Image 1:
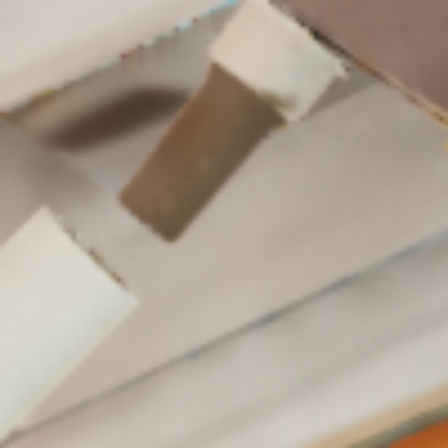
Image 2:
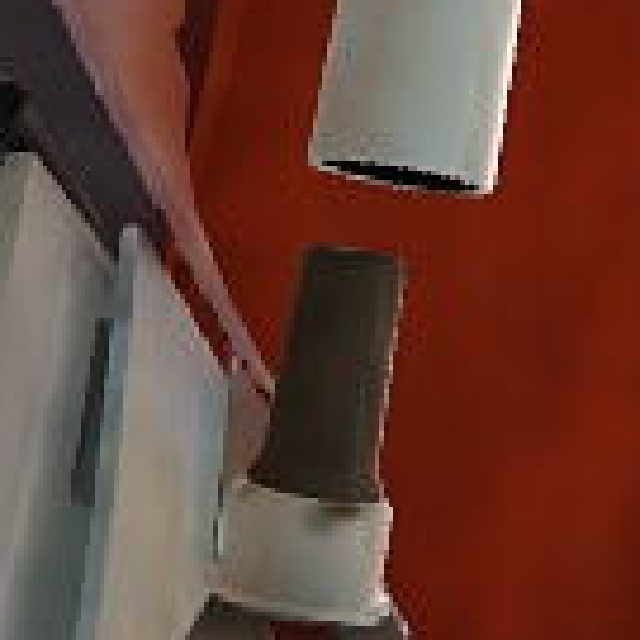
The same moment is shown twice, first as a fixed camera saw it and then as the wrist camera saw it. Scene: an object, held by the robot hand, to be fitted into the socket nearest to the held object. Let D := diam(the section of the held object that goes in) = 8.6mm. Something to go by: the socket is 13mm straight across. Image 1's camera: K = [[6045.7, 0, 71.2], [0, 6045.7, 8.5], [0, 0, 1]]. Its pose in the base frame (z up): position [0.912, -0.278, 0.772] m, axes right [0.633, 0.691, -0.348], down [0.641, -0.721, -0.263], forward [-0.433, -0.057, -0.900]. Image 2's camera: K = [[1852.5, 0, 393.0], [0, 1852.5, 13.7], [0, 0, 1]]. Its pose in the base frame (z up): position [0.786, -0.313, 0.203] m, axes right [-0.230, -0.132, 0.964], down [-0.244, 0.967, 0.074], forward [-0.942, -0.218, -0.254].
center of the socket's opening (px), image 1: [91, 254]
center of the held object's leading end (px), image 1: [143, 223]
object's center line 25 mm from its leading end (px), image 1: [284, 46]
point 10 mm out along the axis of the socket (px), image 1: [155, 189]
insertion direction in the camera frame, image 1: [-0.70, 0.71, 0.03]
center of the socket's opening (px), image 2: [399, 176]
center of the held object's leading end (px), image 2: [355, 250]
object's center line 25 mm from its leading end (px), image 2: [300, 566]
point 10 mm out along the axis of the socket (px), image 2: [379, 301]
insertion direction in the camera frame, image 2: [0.16, -0.96, 0.21]
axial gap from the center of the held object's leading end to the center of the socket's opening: 6 mm
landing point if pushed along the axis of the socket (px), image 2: [368, 171]
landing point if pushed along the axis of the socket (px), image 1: [103, 264]

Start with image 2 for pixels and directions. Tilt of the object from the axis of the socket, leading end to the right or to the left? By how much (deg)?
right, 0.6°

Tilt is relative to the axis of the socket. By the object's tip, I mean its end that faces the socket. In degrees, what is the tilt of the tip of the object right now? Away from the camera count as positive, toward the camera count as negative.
-8.1°

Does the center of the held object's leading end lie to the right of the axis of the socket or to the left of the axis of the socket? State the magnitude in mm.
left, 2 mm

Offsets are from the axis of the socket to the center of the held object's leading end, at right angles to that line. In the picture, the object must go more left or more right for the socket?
More right
